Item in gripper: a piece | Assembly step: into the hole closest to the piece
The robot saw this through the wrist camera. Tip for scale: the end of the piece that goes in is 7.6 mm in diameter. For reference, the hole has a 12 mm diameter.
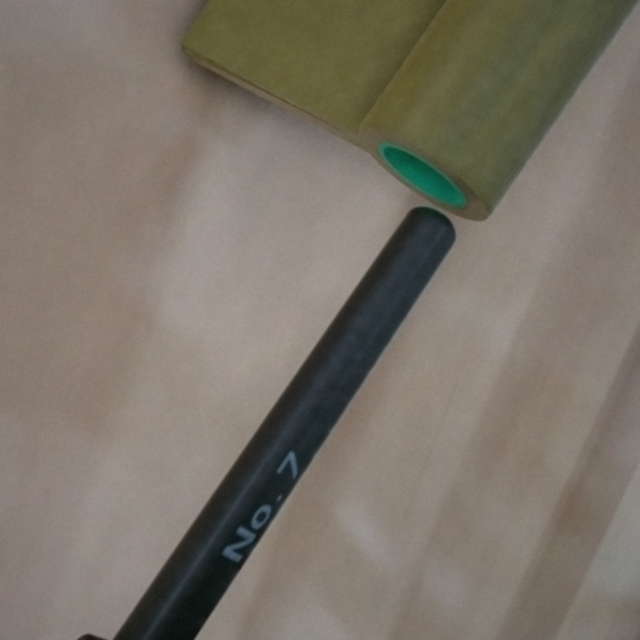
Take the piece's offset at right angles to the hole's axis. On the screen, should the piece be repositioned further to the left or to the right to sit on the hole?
It should be repositioned further to the left.
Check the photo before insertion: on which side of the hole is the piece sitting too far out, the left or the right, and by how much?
The right, 4.7 mm
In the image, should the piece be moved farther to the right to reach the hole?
No
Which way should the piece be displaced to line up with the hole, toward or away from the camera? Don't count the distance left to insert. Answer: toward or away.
away
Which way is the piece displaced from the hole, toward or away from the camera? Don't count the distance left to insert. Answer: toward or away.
toward
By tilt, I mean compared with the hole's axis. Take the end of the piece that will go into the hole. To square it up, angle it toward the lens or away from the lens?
Toward the lens
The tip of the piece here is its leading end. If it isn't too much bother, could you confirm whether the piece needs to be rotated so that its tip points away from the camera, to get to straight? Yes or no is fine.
No
